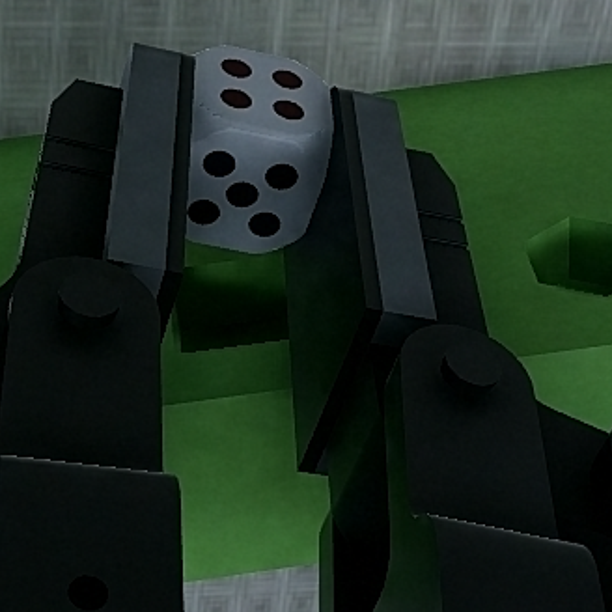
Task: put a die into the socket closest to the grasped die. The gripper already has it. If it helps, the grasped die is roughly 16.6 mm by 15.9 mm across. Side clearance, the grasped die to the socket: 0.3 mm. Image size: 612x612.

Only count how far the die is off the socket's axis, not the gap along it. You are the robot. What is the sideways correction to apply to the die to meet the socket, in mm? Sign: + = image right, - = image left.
+1 mm
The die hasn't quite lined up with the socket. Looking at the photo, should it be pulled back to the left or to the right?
It should be pulled back to the right.
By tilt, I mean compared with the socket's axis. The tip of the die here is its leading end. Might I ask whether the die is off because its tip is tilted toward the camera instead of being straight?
No
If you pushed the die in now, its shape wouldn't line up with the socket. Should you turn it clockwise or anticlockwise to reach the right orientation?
Turn it anticlockwise.
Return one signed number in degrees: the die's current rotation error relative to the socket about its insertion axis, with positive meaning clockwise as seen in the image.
4
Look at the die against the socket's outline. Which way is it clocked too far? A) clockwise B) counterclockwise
A
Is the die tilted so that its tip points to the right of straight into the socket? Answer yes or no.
no
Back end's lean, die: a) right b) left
a
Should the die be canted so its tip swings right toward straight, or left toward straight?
Right
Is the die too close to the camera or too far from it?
Too close
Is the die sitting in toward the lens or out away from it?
in
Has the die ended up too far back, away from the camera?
No
